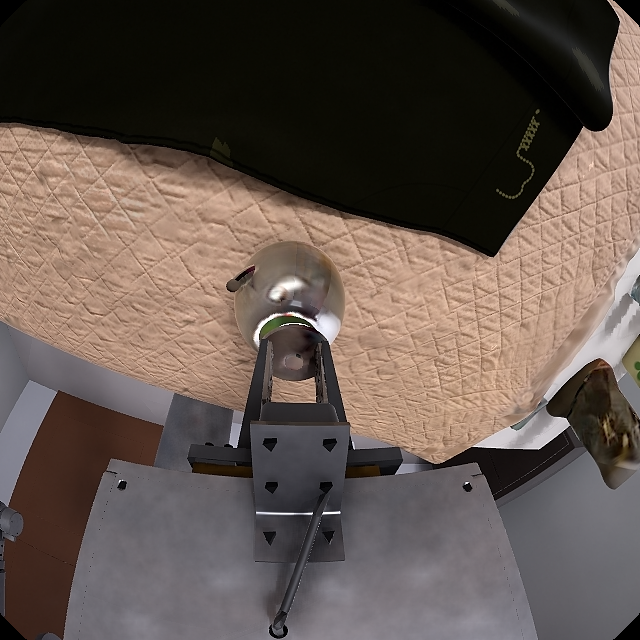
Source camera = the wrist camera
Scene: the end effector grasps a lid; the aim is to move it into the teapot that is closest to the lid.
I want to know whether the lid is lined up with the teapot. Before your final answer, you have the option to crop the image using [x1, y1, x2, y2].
[240, 270, 360, 390]
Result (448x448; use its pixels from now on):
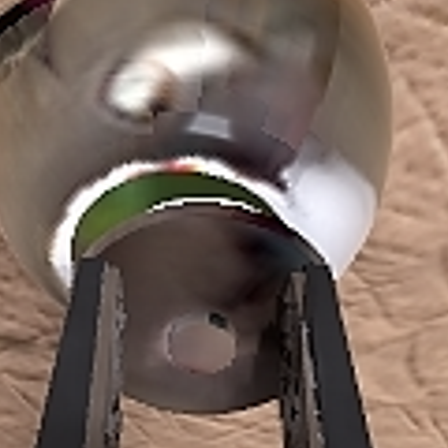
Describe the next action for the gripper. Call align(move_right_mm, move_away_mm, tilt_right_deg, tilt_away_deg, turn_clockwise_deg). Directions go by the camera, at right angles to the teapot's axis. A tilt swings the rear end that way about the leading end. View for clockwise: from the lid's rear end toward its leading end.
align(-4.0, 0.1, 0, 4, 0)
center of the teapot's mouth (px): (181, 258)
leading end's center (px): (203, 280)
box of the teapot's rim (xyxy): [69, 170, 291, 335]
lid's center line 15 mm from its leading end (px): (202, 338)
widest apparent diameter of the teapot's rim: 223 px
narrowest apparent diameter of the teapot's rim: 165 px
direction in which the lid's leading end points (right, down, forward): [-0.06, -0.57, 0.82]
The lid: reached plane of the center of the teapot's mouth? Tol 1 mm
no
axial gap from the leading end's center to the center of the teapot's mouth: 6 mm
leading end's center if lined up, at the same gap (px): (180, 280)
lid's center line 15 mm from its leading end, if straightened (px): (202, 343)
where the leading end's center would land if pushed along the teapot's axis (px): (203, 258)
